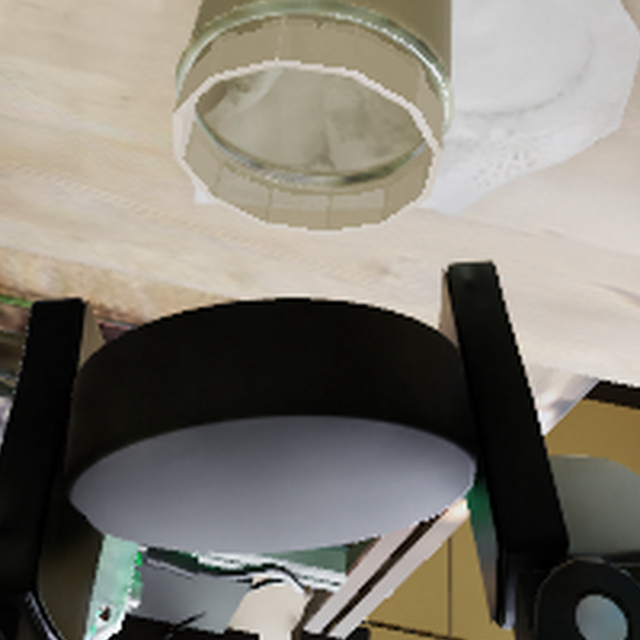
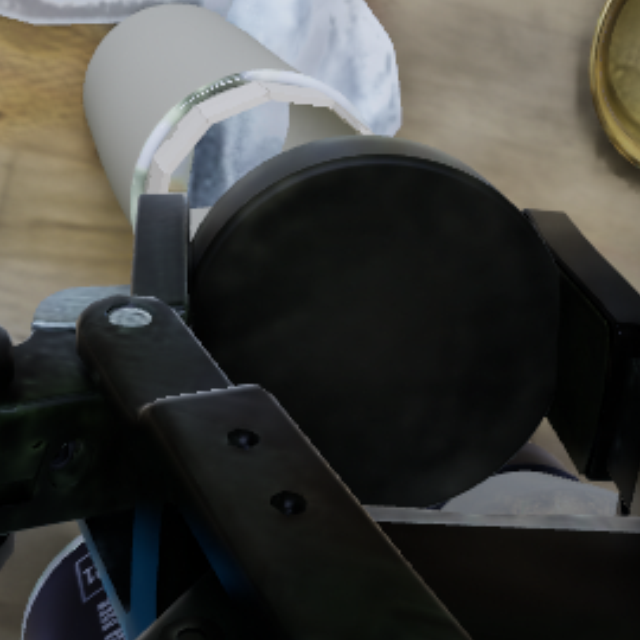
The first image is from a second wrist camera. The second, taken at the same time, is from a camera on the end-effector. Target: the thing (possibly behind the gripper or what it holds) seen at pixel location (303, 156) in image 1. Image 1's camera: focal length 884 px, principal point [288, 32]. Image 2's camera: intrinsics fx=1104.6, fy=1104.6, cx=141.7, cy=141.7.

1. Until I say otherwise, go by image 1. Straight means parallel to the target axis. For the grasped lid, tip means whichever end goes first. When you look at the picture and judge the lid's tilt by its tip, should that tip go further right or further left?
The tip should go further right.
